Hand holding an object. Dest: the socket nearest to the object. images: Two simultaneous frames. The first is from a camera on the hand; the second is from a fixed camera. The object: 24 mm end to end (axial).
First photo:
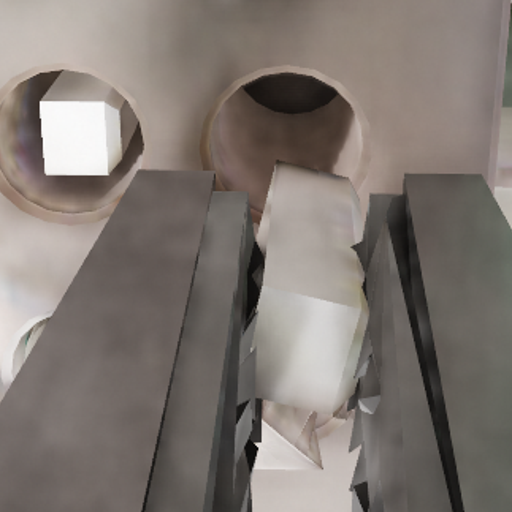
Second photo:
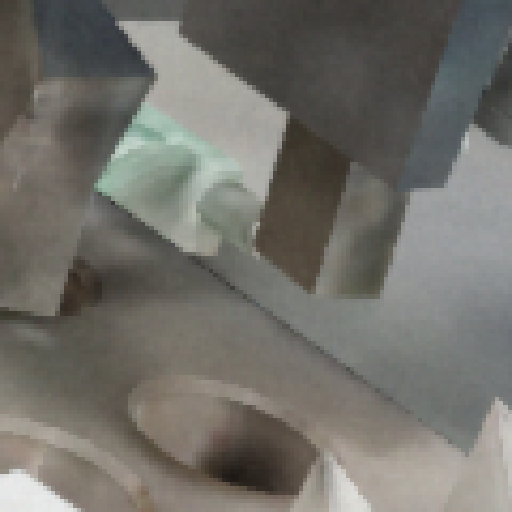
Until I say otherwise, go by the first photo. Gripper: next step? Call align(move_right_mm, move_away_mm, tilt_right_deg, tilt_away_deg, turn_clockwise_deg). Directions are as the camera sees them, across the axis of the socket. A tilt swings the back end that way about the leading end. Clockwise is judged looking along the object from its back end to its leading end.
align(-1.8, -0.4, 0, 4, 0)
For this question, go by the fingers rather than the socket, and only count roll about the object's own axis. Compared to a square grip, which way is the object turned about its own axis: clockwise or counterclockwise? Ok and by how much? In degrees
clockwise, 14°
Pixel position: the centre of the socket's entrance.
[285, 148]
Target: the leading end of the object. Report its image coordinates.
[308, 211]
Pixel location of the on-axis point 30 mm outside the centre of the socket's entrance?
[273, 324]
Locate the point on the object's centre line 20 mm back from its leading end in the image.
[306, 325]
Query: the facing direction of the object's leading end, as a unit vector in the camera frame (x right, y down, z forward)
[0.03, -0.33, 0.94]
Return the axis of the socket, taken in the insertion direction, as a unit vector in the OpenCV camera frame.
[0.02, -0.39, 0.92]
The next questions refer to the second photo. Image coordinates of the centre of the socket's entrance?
[238, 435]
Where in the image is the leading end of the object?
[323, 273]
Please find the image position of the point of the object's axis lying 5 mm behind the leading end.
[344, 199]
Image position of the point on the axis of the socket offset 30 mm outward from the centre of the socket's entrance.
[393, 4]
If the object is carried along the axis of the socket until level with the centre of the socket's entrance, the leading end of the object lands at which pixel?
[263, 434]
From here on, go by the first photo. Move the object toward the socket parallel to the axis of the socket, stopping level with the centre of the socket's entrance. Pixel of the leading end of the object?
[309, 154]
